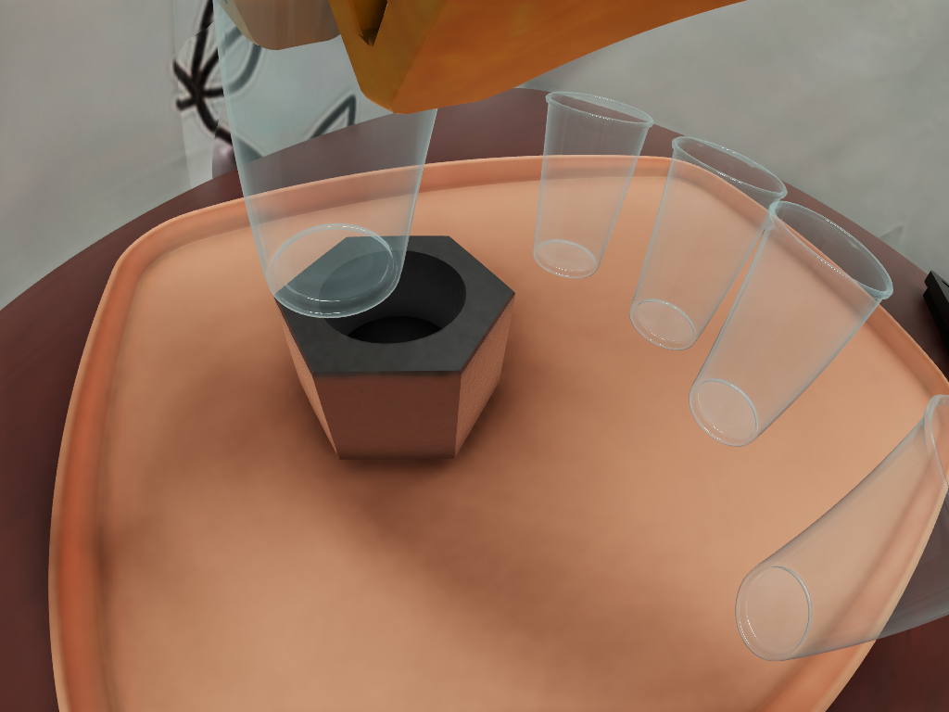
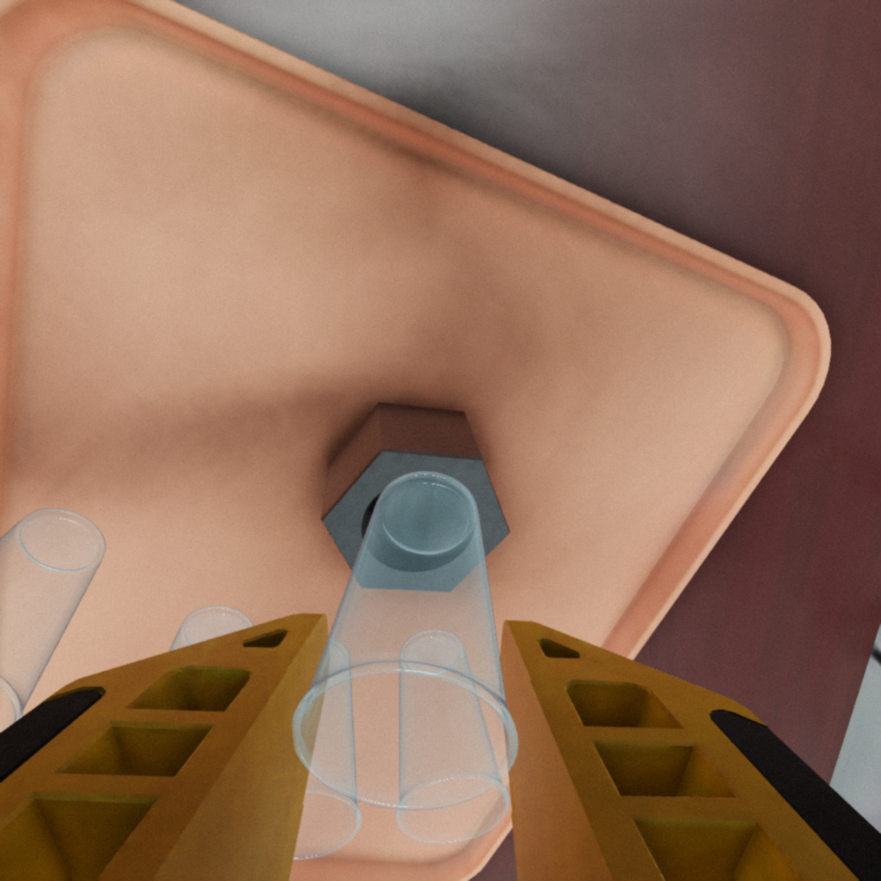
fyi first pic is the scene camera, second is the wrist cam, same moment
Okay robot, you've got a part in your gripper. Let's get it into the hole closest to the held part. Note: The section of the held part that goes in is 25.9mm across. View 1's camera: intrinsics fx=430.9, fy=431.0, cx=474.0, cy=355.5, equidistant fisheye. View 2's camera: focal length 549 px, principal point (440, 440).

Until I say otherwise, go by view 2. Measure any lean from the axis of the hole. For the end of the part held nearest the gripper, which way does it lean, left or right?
left

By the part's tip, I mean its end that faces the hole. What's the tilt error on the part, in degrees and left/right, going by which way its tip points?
9.3° right

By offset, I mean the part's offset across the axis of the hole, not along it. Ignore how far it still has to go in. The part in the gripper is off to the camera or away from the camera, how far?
To the camera, 11 mm.

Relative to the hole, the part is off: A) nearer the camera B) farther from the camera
A

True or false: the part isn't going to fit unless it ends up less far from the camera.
False

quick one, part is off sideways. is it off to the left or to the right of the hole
to the right

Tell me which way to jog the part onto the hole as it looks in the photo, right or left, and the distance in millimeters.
Left, 2 millimeters
